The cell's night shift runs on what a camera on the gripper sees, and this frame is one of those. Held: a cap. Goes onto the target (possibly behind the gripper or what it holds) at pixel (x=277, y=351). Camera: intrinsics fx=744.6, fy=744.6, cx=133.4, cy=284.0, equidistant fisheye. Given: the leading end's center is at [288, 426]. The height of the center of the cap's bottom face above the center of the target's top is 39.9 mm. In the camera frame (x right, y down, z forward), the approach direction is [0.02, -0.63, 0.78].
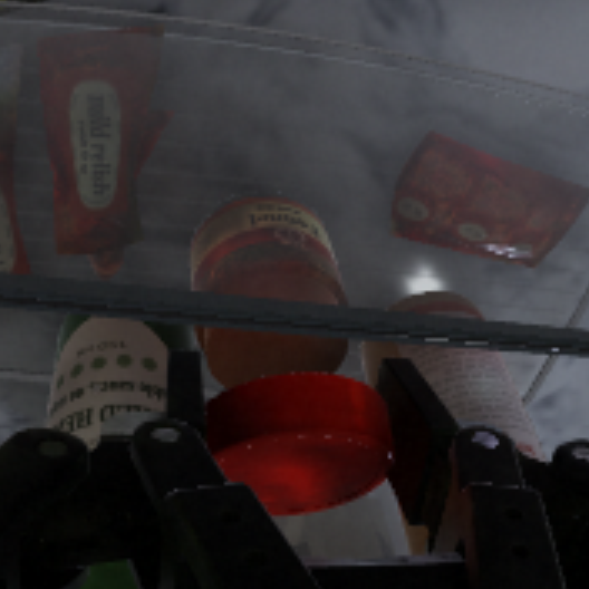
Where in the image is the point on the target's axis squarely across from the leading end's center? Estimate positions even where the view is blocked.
[297, 467]
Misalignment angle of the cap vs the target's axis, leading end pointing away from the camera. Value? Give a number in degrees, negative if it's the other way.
-11
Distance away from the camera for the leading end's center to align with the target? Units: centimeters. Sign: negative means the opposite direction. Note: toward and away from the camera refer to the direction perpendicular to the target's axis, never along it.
+1.6
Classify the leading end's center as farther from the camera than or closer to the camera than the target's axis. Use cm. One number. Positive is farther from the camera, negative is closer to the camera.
-1.6
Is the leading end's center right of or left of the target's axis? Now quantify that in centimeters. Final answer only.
left, 0.1 cm
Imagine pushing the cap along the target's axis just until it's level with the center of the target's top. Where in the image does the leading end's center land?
[268, 309]
